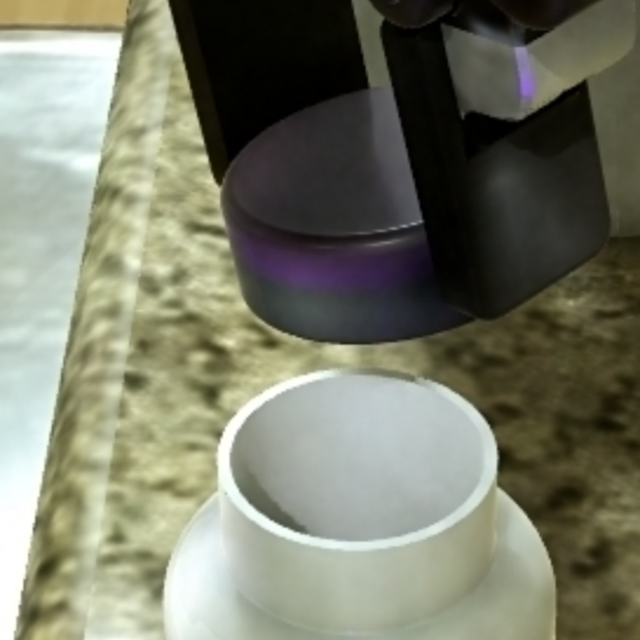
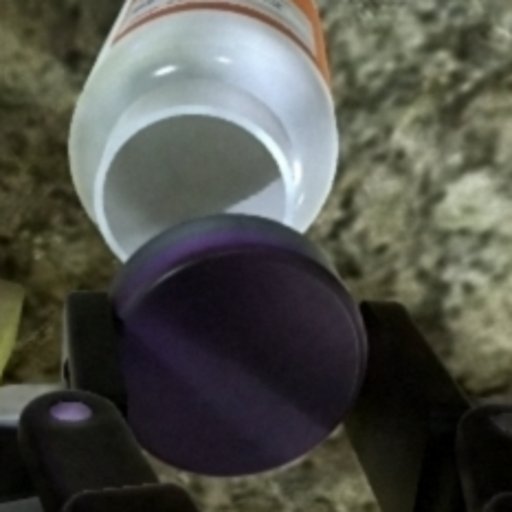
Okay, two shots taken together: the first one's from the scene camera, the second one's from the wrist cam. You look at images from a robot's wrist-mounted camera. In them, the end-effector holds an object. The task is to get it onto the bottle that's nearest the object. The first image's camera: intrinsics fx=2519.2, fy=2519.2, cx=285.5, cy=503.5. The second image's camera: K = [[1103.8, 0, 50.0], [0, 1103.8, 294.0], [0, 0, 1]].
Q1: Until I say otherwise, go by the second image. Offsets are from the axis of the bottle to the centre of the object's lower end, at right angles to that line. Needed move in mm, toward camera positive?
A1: 12.8 mm
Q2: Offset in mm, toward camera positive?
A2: -12.8 mm
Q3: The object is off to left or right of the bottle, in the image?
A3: Right
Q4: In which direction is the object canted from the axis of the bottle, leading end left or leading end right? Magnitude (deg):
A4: left, 11°
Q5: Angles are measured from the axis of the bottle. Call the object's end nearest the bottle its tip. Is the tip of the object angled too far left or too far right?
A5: Too far left
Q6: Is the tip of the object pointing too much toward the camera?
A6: No
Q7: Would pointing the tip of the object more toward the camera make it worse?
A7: No
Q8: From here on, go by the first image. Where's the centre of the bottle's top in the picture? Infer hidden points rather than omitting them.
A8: (357, 455)
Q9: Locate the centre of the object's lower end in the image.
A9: (401, 256)
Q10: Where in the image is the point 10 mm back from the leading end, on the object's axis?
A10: (387, 183)
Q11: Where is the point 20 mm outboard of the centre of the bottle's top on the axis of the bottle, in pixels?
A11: (355, 324)
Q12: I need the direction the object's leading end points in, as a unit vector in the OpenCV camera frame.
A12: [0.20, 0.80, 0.56]
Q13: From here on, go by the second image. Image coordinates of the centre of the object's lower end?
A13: (221, 328)
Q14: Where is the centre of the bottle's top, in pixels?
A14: (192, 201)
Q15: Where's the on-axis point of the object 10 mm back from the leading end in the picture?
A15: (232, 358)
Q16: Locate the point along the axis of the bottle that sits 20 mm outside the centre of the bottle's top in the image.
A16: (185, 252)
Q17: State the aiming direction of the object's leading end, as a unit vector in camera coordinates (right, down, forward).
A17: [-0.02, -0.42, 0.91]
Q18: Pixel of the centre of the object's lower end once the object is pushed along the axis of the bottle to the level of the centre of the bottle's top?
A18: (226, 273)
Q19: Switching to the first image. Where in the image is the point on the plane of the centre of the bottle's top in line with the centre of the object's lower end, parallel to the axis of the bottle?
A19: (401, 384)
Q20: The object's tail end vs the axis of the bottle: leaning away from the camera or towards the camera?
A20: away
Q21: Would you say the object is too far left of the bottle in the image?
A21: No
